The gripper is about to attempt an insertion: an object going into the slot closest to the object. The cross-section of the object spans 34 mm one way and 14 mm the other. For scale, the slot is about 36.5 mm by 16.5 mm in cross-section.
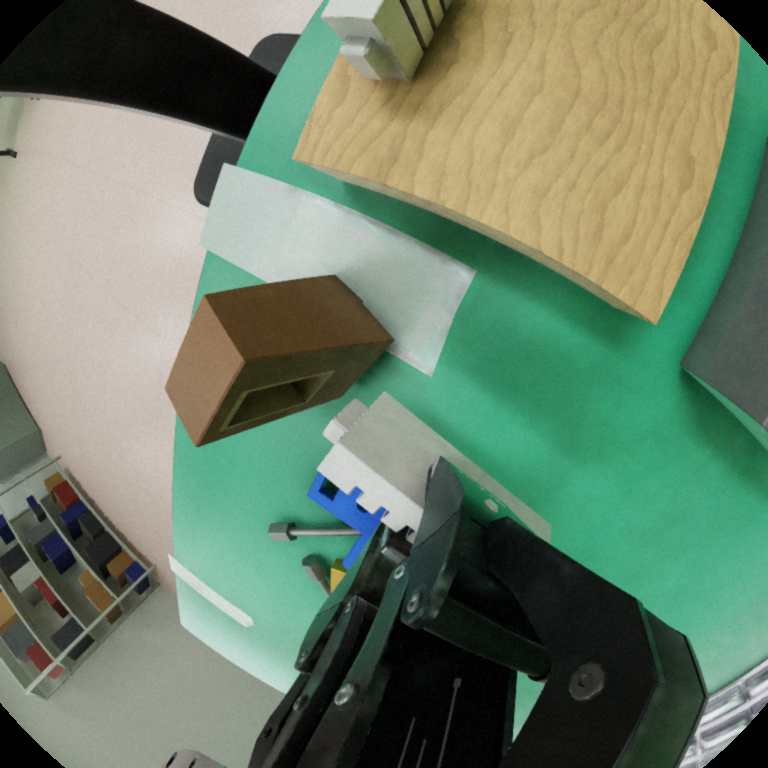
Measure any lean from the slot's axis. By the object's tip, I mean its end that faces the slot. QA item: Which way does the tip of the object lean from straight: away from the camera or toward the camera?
The tip leans 4° toward the camera.

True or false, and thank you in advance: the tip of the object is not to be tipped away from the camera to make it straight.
False

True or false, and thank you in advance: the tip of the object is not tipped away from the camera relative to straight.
True

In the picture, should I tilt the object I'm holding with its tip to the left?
No

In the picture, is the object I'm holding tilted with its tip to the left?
Yes

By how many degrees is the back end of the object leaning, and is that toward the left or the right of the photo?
13°, toward the right.

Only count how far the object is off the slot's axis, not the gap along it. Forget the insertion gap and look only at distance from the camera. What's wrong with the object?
Too far from the camera.

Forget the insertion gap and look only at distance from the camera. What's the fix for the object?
Move it toward the camera.

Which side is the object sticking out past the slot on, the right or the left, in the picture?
right

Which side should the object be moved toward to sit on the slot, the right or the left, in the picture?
left
